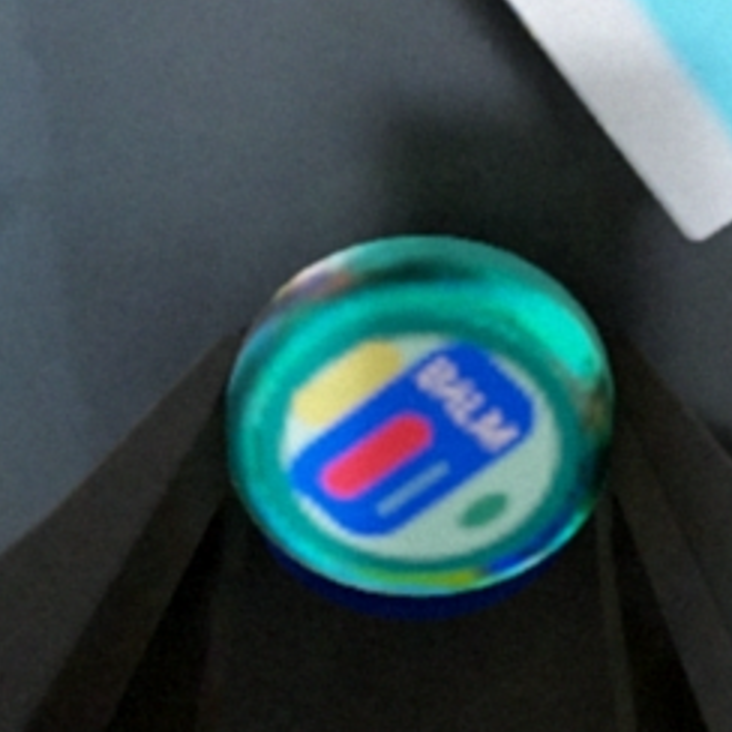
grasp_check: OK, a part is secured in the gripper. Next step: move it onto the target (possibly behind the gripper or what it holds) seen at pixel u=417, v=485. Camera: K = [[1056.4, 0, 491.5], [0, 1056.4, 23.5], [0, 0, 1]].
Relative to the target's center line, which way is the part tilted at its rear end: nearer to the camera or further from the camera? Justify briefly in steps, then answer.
If it were straight, the part would be seen about 36° from end-on
It's seen about 39° from end-on
Its rear end leans 39 - 36 = 3° further from the camera, so its leading end points nearer to the camera
Answer: Further
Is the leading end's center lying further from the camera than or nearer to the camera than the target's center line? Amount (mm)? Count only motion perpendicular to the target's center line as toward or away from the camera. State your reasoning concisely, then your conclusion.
Leading end at [423, 402], target at [417, 485]
Gap along the axis ≈ 3.6 mm
Pushed straight on, it lands at [424, 380]
Its miss has a component of 105.6 px nearer to the camera
Scale that way ≈ 8.37 px/mm
Offset = 105.6 / 8.37 = 12.6 mm
Answer: 12.6 mm nearer
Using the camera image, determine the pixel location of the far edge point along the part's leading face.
[415, 550]
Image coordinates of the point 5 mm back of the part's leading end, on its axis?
[421, 438]
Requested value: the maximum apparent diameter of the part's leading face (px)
377
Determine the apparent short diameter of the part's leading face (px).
311
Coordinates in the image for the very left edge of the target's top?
[245, 479]
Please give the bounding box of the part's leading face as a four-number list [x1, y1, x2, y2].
[232, 237, 609, 550]
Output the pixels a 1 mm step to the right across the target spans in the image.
9.7
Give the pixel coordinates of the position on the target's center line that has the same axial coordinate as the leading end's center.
[416, 510]
